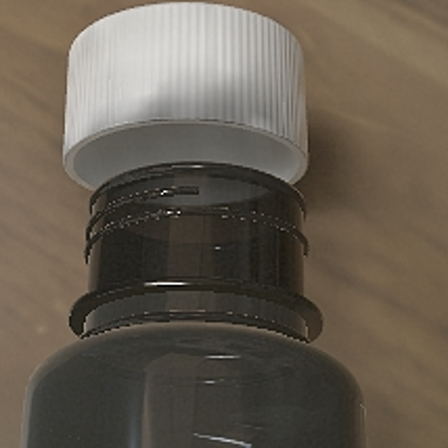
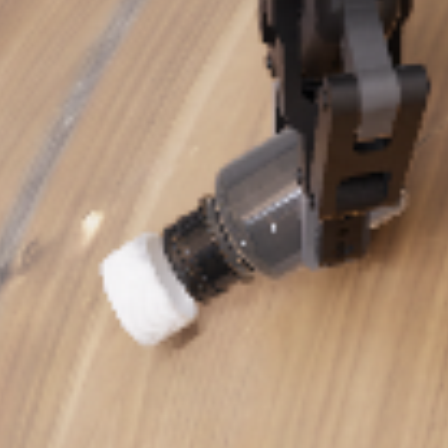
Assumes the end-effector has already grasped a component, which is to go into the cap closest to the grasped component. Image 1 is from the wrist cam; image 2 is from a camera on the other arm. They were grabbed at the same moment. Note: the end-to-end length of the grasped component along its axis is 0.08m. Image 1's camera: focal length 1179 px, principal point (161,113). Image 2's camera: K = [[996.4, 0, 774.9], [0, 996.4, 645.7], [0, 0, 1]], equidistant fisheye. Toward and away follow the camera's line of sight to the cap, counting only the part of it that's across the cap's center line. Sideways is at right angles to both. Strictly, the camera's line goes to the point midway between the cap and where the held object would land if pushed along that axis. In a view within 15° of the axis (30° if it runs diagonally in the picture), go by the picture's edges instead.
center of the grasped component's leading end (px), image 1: (197,205)
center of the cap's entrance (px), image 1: (185,166)
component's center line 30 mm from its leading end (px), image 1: (194,405)
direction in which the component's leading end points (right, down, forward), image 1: [0.03, -0.88, 0.47]
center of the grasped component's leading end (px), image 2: (185,266)
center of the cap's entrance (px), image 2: (170,275)
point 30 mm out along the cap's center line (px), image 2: (243,232)
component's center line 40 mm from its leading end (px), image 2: (280,206)
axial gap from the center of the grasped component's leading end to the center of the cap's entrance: 5.5 mm
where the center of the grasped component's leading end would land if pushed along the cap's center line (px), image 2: (172,274)
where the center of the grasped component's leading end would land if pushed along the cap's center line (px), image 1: (197,170)
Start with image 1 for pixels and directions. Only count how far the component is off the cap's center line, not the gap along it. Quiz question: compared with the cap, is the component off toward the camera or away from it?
Away from it
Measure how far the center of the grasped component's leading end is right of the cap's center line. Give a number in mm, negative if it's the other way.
1.8
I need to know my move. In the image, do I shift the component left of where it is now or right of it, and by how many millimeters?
Left of it, 1.8 mm
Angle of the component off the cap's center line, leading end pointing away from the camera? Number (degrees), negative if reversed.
4.0
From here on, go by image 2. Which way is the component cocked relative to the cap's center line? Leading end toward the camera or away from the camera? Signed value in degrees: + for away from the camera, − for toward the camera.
3.4
